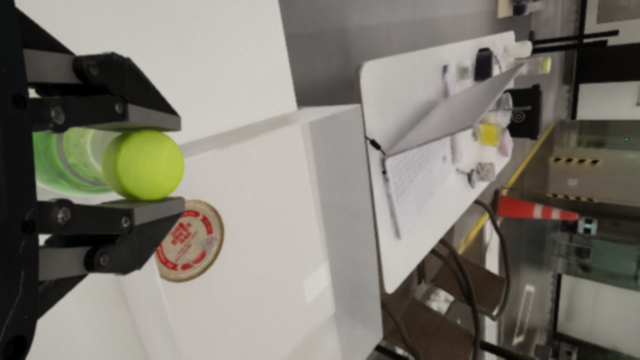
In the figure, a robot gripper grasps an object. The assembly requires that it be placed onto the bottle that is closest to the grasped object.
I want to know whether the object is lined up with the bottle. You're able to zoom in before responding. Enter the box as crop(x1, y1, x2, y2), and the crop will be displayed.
crop(50, 100, 190, 240)
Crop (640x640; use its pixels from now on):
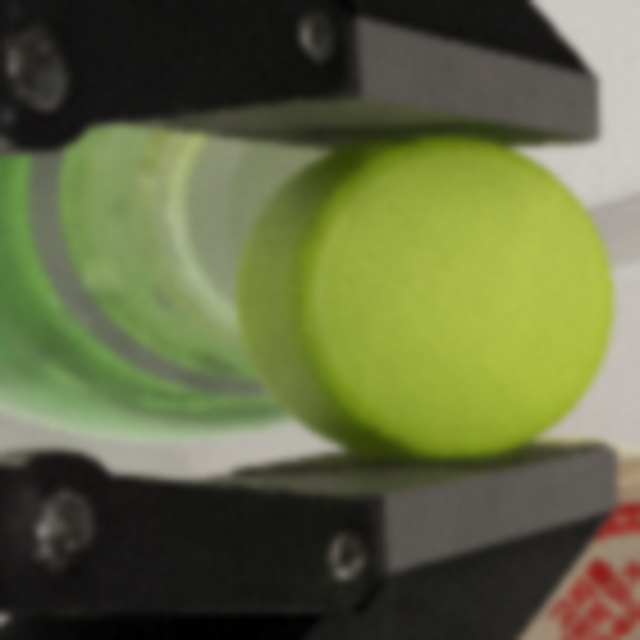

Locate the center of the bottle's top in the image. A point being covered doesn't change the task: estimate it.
(369, 218)

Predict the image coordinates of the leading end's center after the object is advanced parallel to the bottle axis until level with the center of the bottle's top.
(352, 289)

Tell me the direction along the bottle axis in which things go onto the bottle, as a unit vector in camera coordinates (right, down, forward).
[-0.76, -0.11, 0.64]

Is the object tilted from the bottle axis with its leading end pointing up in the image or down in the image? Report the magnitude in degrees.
down, 6°

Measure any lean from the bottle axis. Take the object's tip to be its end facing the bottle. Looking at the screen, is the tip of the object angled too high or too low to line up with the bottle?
Too low

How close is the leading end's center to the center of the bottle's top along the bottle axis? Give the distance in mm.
12.7 mm

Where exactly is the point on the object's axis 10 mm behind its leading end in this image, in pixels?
(460, 298)

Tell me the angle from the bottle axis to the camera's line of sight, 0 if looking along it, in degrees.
22°

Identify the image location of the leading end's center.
(408, 300)
